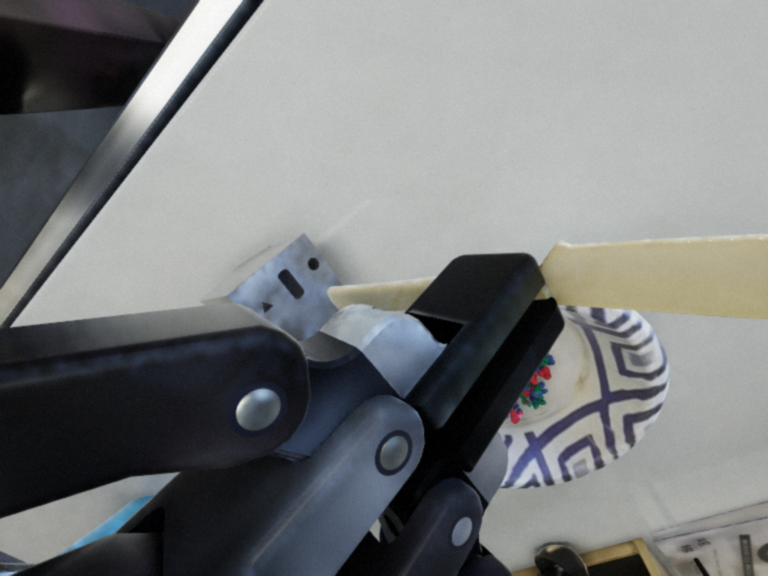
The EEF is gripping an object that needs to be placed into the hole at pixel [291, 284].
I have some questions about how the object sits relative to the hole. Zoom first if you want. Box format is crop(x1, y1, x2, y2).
crop(250, 210, 450, 410)
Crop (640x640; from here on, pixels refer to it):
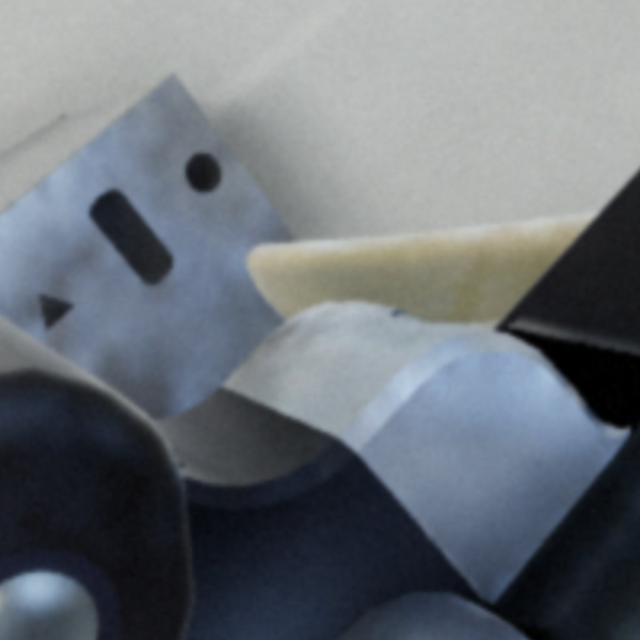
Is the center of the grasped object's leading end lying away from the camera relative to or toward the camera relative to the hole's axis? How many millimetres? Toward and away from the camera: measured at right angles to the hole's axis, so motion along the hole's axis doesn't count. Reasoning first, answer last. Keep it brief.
Leading end at [267, 288], hole at [132, 237]
Gap along the axis ≈ 25.7 mm
Pushed straight in, it lands at [166, 297]
Its miss has a component of 25.2 px away from the camera
Scale that way ≈ 6.57 px/mm
Offset = 25.2 / 6.57 = 3.8 mm
So: Away, 3.8 mm
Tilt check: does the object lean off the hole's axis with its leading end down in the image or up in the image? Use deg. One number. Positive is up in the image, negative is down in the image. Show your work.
Leading end at [267, 288]
30 mm back along its center line: [427, 281]
If it were straight, that would be at [430, 273]
The difference has a component of 7.4 px down in the image
At about 9.79 px/mm, that's 7.4 / 9.79 = 0.8 mm
Its tail end leans asin(0.8 / 30) = 2° that way, so its leading end points up in the image
So: 2
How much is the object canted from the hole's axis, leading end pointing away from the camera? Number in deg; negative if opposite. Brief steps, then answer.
If it were straight, the object would be seen about 33° from end-on
It's seen about 33° from end-on
Its tail end leans 33 - 33 = 0°
So: 0
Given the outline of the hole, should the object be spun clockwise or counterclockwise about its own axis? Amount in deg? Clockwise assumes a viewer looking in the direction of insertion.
0 degrees
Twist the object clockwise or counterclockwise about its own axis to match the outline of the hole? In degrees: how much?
0 degrees
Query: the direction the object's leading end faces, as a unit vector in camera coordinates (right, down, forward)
[-0.66, 0.05, 0.75]
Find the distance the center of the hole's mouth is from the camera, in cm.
15.3 cm
